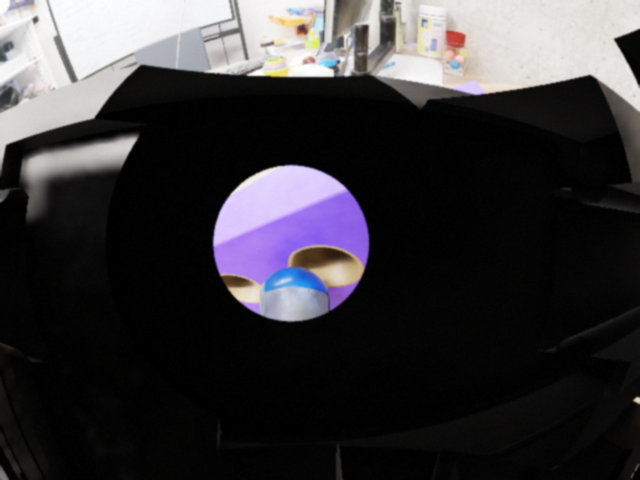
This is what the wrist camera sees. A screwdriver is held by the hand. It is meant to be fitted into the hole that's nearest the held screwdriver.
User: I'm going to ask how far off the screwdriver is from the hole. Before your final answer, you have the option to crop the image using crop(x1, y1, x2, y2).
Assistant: crop(170, 140, 380, 350)
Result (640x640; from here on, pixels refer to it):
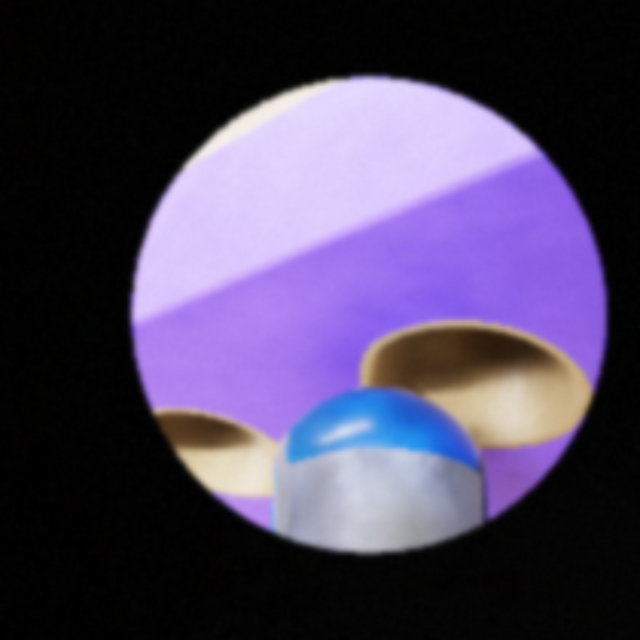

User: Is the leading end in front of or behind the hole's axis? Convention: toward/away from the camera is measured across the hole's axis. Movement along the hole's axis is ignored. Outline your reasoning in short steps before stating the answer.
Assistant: Leading end at [377, 404], hole at [474, 391]
Gap along the axis ≈ 3.0 mm
Pushed straight in, it lands at [380, 389]
Its miss has a component of 14.0 px away from the viewer
Scale that way ≈ 3.18 px/mm
Offset = 14.0 / 3.18 = 4.4 mm
Answer: Behind

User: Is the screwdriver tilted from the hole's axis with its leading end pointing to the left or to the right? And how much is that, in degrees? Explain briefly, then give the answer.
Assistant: Leading end at [377, 404]
10 mm back along its center line: [378, 459]
If it were straight, that would be at [366, 457]
The difference has a component of 11.6 px to the right
At about 6.26 px/mm, that's 11.6 / 6.26 = 1.9 mm
Its back end leans asin(1.9 / 10) = 11° that way, so its leading end points to the left
Answer: Left, 11°
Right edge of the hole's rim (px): [579, 409]
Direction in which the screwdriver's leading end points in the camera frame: [-0.05, -0.82, 0.57]
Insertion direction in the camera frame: [0.13, -0.78, 0.61]
